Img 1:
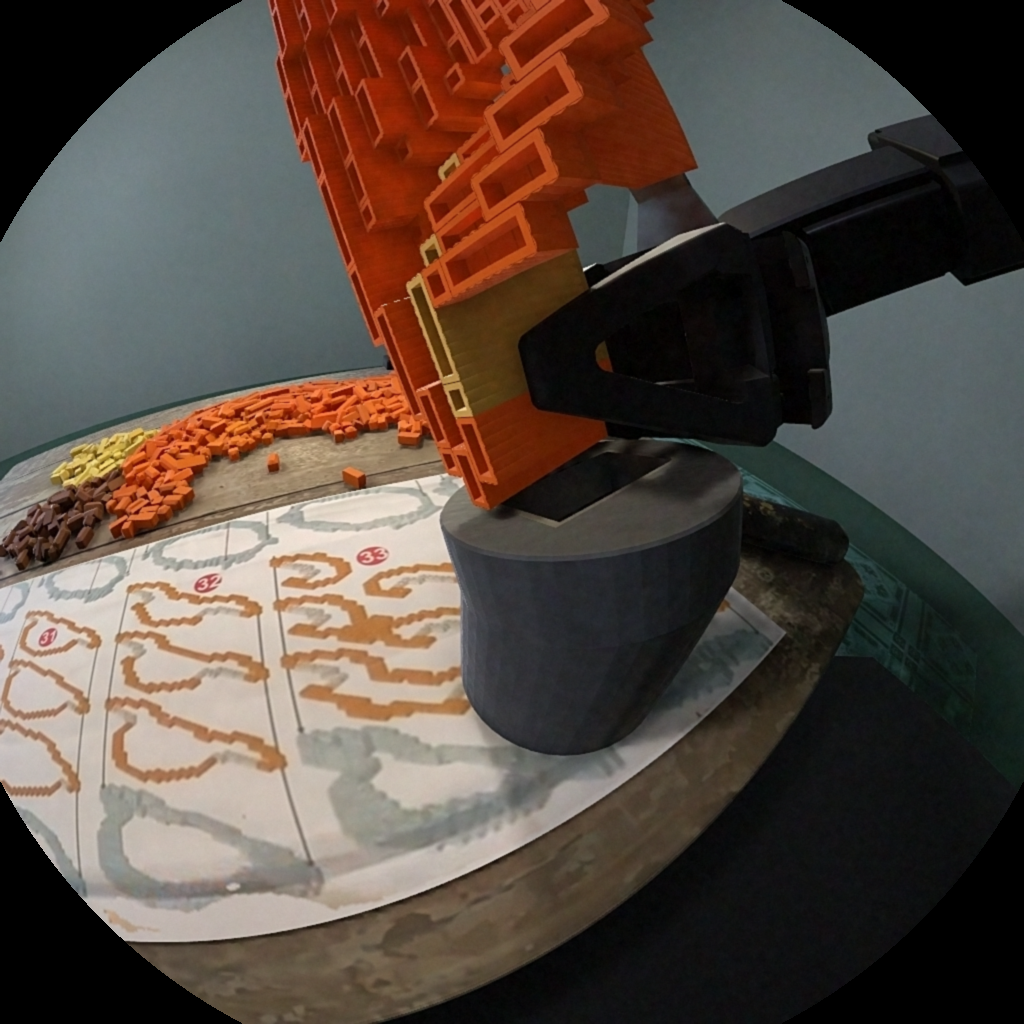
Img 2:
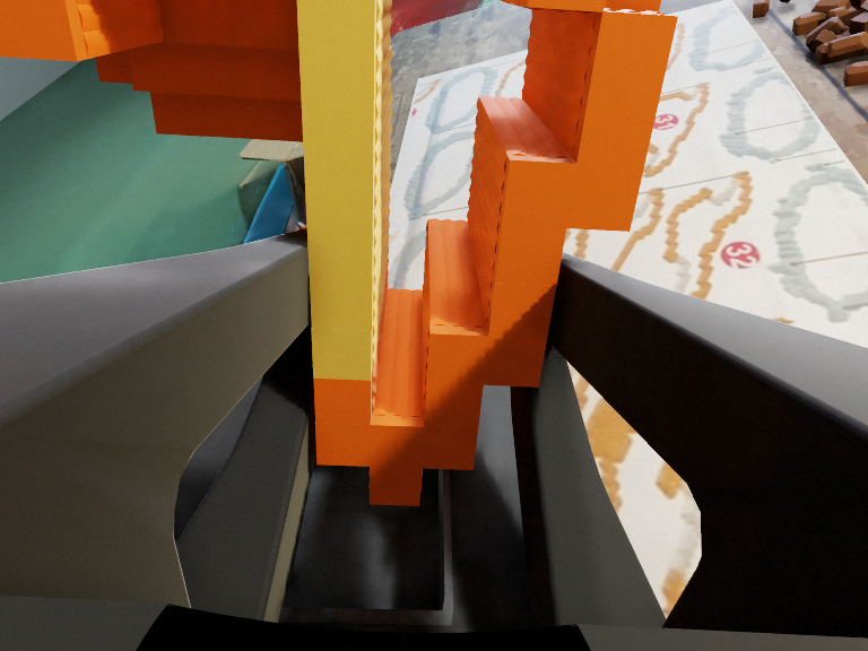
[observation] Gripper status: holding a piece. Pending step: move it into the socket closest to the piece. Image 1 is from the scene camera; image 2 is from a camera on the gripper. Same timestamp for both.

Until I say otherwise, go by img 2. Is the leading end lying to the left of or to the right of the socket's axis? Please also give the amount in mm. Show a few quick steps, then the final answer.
Leading end at (399, 417), socket at (369, 481)
Gap along the axis ≈ 5.4 mm
Pushed straight in, it lands at (398, 440)
Its miss has a component of 29.9 px right
Scale that way ≈ 6.09 px/mm
Offset = 29.9 / 6.09 = 4.9 mm
So: 4.9 mm right

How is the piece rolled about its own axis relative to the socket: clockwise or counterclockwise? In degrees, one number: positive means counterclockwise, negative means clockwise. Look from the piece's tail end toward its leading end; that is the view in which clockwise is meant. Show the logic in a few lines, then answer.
Across its leading end, its midline runs from (376, 417) to (421, 418)
Matched to the socket, that would run from (376, 417) to (421, 418)
So it's rolled about 0°
So: 0

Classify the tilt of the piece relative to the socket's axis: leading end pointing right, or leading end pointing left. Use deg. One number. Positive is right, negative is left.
-1

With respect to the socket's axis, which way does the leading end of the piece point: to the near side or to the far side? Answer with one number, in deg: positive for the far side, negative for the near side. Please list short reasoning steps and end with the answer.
If it were straight, the piece would be seen about 45° from end-on
It's seen about 52° from end-on
Its tail end leans 52 - 45 = 7° to the far side, so its leading end points to the near side
So: -7

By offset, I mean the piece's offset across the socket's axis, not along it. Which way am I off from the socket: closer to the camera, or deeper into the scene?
Deeper into the scene.

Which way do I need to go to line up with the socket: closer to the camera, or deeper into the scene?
Closer to the camera.
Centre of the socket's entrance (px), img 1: (588, 479)
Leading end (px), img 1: (546, 468)
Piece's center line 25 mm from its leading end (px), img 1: (514, 367)
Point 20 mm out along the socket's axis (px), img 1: (575, 399)
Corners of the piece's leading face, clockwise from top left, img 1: (473, 505), (588, 435), (608, 437), (491, 511)
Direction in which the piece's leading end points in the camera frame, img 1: [0.31, 0.85, 0.42]
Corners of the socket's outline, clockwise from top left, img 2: (315, 389), (441, 393), (445, 610), (265, 606)
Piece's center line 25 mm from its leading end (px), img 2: (404, 280)
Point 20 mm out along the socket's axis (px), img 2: (366, 387)
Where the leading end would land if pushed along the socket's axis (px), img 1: (550, 489)
